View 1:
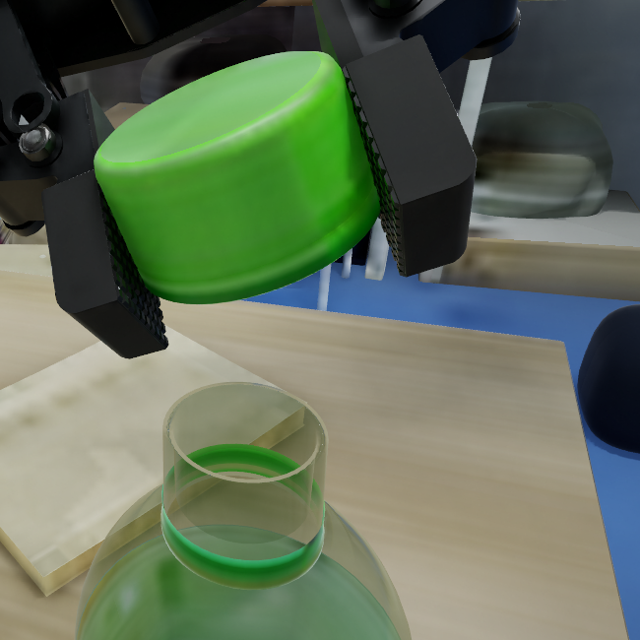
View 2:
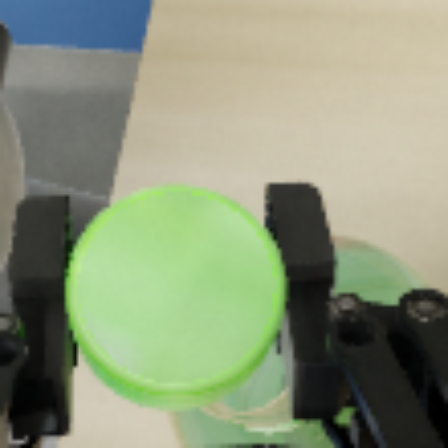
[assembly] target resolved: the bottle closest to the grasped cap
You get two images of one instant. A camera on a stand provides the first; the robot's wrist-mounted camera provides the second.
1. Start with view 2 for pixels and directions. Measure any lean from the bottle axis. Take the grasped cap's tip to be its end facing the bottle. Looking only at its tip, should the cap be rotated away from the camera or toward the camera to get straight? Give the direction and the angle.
Toward the camera, 18°

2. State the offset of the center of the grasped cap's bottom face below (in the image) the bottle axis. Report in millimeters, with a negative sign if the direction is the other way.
-1.7

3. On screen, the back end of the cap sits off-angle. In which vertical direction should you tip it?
Down

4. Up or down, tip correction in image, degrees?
Up 10°
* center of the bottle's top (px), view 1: (243, 429)
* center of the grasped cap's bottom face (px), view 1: (254, 235)
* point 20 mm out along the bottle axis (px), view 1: (250, 320)
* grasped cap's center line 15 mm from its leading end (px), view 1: (215, 127)
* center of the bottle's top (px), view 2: (240, 349)
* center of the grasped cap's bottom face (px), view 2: (174, 310)
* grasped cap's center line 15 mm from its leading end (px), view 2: (173, 288)
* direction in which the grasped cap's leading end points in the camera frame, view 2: [0.01, 0.47, 0.88]
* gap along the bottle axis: 33.8 mm
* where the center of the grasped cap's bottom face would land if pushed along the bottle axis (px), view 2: (242, 340)
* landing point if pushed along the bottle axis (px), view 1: (241, 436)
